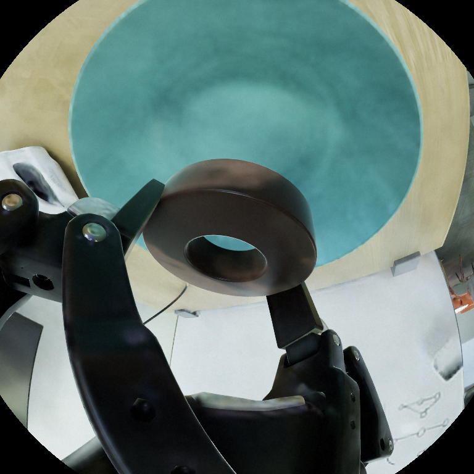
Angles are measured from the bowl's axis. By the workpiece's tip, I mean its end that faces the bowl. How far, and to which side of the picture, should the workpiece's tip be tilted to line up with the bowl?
5° to the left

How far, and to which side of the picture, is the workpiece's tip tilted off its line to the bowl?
5° to the right

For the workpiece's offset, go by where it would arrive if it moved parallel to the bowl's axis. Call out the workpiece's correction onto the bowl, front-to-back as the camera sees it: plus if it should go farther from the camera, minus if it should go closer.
-17 mm

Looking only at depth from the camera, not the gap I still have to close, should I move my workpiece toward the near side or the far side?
Toward the near side.

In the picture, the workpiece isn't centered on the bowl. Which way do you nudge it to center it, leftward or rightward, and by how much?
Rightward, 1 mm

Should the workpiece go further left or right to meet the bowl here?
right
